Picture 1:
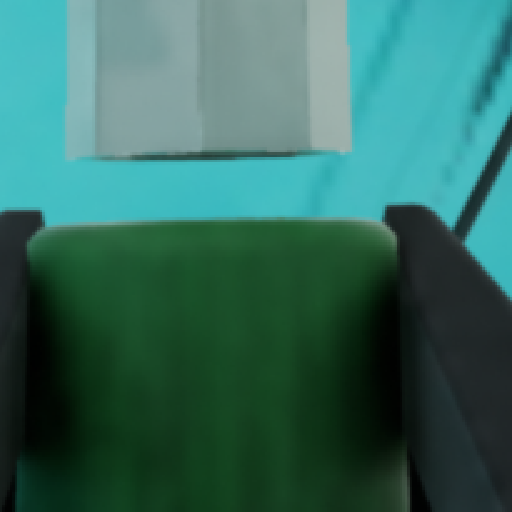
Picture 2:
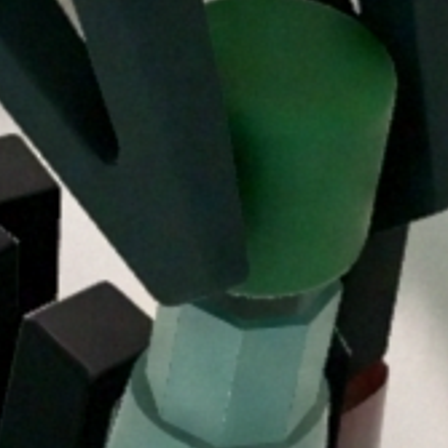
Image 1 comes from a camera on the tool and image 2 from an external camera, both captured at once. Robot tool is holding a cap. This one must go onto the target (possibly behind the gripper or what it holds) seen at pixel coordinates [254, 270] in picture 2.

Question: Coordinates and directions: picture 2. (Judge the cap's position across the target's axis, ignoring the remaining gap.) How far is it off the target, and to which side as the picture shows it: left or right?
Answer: 1.1 mm to the left

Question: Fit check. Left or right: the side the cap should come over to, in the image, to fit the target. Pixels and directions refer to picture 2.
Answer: Right

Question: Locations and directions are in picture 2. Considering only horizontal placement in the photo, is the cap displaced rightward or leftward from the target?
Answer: It's displaced leftward.

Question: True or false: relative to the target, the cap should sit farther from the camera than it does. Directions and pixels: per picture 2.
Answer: False

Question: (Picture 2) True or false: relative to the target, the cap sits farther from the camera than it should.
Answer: True

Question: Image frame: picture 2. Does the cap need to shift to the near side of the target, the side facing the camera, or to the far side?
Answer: near
